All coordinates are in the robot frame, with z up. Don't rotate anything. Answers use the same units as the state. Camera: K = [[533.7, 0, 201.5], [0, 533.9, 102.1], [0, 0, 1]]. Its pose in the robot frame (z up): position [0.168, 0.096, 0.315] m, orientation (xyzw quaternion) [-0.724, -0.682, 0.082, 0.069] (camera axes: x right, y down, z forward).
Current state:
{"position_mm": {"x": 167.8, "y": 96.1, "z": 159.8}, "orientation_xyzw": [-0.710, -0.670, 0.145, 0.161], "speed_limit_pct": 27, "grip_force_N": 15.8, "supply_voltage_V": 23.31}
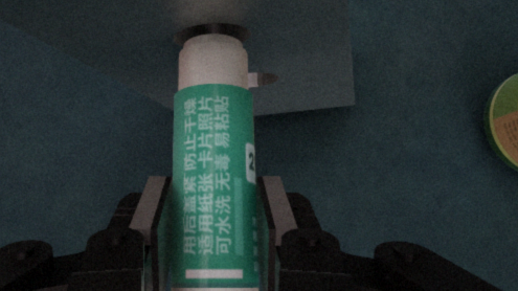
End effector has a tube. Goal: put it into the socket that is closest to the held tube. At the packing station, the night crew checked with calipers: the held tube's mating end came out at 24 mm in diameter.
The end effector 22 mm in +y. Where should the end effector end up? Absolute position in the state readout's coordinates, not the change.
{"x": 167.8, "y": 118.1, "z": 159.8}
